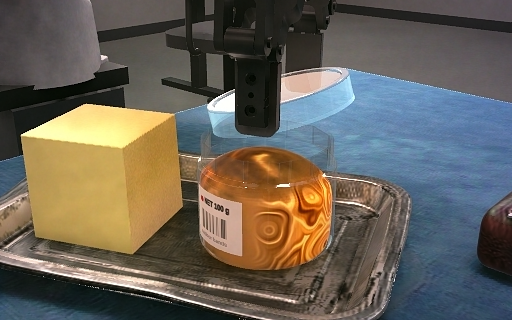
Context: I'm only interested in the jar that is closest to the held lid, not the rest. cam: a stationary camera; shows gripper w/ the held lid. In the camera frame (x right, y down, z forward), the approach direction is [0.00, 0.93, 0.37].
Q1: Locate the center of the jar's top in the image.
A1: (267, 139)
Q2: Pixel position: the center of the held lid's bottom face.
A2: (282, 112)
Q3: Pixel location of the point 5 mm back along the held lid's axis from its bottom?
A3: (280, 104)
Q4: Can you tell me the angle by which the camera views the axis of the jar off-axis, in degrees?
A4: 70°
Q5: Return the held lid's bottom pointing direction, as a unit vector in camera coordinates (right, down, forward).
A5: [0.25, 0.93, 0.28]
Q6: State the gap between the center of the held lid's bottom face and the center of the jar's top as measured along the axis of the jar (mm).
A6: 17.2 mm
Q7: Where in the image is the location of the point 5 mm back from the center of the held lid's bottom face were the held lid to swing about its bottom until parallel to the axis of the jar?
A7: (283, 104)
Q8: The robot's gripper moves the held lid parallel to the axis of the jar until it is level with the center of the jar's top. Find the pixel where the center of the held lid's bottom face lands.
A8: (282, 140)
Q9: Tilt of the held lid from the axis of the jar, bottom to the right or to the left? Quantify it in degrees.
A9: Right, 14°
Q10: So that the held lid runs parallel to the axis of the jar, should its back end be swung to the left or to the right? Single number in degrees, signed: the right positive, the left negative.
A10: 14
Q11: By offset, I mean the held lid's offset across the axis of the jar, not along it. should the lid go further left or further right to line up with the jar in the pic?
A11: further left
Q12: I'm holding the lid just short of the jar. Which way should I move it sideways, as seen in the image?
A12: Left.
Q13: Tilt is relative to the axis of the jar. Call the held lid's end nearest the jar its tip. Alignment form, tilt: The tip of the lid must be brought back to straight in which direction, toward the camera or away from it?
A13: The tip must be brought back 4° away from the camera.
